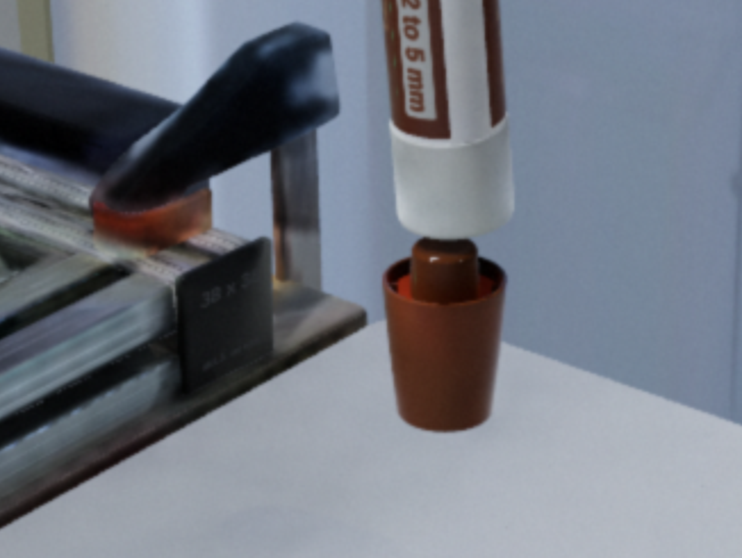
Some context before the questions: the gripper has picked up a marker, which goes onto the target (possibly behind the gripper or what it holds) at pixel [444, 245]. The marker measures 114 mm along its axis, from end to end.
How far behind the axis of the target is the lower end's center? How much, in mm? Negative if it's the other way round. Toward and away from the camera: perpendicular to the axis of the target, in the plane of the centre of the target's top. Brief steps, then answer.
Lower end at (456, 212), target at (444, 245)
Gap along the axis ≈ 3.0 mm
Pushed straight on, it lands at (456, 229)
Its miss has a component of 15.8 px away from the viewer
Scale that way ≈ 2.79 px/mm
Offset = 15.8 / 2.79 = 5.7 mm
Answer: 5.7
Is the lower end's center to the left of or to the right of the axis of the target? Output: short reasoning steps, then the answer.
Lower end at (456, 212), target at (444, 245)
Gap along the axis ≈ 3.0 mm
Pushed straight on, it lands at (456, 229)
Its miss has a component of 11.8 px to the right
Scale that way ≈ 6.61 px/mm
Offset = 11.8 / 6.61 = 1.8 mm
Answer: Right
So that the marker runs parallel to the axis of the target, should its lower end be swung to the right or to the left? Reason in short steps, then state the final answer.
Lower end at (456, 212)
30 mm back along its center line: (442, 33)
If it were straight, that would be at (455, 27)
The difference has a component of 13.3 px to the left
At about 6.78 px/mm, that's 13.3 / 6.78 = 2.0 mm
Its rear end leans asin(2.0 / 30) = 4° that way, so its lower end points to the right
Answer: Left
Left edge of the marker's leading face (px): (397, 215)
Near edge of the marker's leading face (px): (456, 240)
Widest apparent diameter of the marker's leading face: 117 px
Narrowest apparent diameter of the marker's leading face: 56 px
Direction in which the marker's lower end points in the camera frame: [0.08, 0.88, 0.46]
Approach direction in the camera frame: [0.01, 0.92, 0.40]
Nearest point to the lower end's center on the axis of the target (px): (444, 227)
